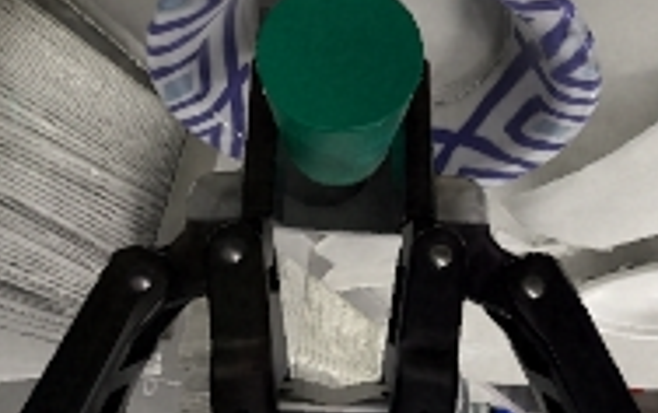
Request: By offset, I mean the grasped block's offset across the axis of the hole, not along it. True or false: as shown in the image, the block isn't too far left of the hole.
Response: True

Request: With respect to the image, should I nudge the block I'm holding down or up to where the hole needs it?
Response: down

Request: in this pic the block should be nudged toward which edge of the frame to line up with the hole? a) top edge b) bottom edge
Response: b
